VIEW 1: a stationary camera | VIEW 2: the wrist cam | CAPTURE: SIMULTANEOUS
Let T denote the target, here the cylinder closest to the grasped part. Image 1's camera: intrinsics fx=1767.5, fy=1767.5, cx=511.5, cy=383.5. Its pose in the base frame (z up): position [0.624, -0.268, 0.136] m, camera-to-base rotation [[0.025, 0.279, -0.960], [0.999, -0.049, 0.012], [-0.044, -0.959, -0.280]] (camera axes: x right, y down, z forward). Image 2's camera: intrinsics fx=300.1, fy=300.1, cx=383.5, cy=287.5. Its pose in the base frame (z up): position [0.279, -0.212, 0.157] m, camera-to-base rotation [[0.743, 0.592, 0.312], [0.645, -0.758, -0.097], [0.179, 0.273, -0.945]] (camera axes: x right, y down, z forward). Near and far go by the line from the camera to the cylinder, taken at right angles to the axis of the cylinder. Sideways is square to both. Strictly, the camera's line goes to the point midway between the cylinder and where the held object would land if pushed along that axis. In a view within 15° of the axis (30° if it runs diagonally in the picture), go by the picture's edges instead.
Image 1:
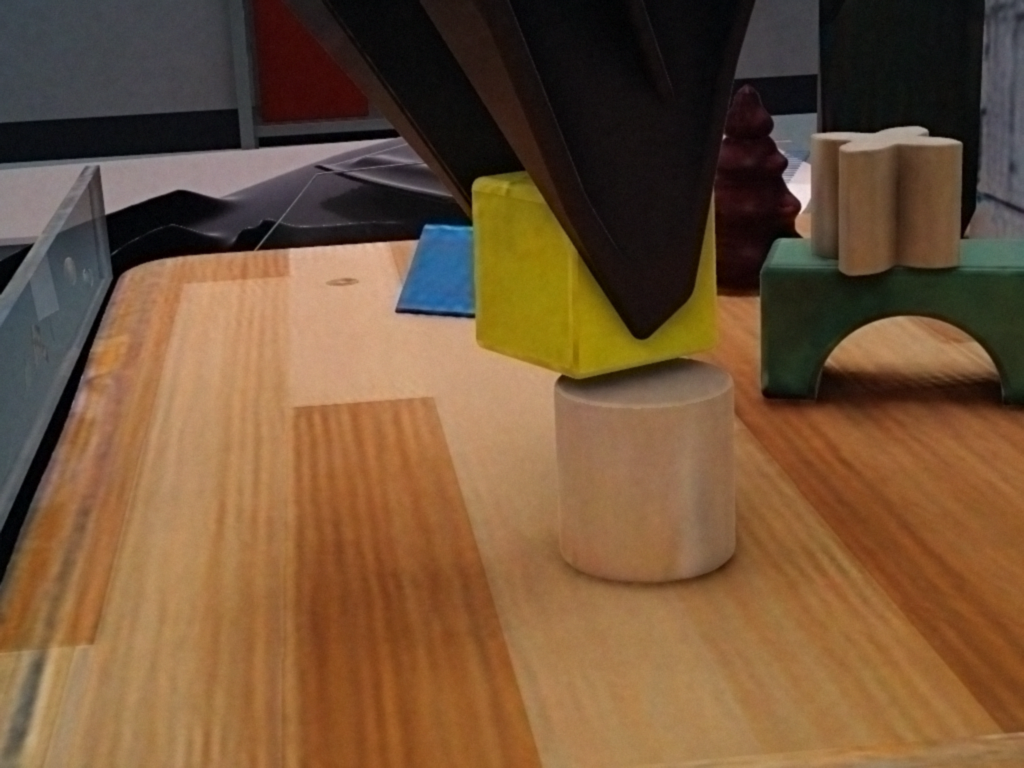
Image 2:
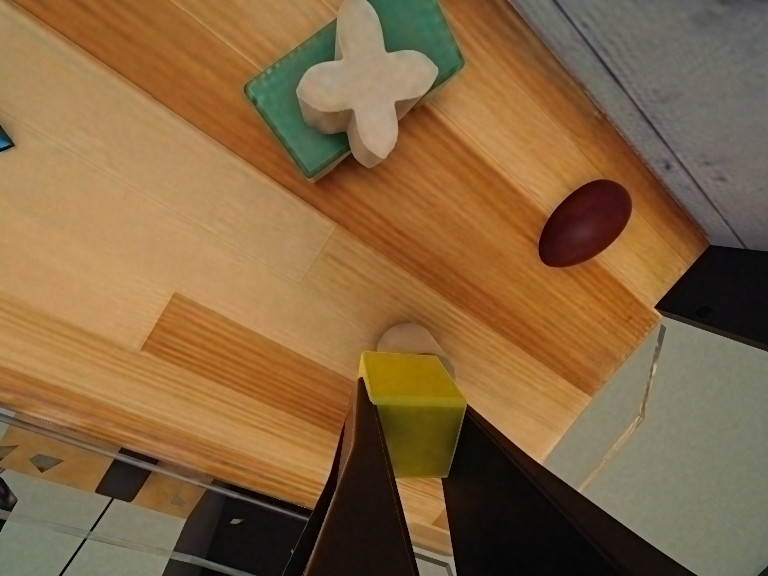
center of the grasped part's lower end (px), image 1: [595, 349]
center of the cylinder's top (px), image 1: [643, 378]
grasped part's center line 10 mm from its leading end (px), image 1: [593, 290]
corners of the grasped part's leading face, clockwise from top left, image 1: [474, 349], [614, 321], [720, 350], [574, 382]
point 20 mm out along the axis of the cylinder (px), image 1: [640, 256]
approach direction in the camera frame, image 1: [0.04, 0.96, 0.28]
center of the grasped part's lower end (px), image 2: [393, 386]
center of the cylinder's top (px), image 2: [423, 383]
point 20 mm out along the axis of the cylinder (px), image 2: [441, 417]
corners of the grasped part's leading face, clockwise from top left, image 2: [361, 349], [436, 354], [422, 419], [351, 418]
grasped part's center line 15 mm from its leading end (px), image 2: [402, 411]
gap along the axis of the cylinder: 2 mm
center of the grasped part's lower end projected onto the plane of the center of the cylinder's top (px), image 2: [392, 383]
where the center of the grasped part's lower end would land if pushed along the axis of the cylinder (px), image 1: [596, 362]
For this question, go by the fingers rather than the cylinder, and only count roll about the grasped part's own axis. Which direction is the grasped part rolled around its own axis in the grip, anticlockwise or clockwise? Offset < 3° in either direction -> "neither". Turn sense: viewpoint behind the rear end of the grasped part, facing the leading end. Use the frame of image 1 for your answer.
anticlockwise
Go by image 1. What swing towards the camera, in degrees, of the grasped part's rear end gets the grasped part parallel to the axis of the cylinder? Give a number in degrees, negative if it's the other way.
1.3
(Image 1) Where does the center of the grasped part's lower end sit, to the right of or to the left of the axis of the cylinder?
left
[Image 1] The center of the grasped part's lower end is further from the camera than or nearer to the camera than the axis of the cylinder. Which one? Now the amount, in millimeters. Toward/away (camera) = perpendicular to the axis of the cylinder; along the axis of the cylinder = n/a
10 mm further
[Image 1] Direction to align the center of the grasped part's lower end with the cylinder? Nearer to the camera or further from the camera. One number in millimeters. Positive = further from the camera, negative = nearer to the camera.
-10
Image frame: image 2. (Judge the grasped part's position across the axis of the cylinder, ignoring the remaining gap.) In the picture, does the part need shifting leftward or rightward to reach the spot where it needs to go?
It needs shifting rightward.
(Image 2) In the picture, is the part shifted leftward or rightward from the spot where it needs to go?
It's shifted leftward.
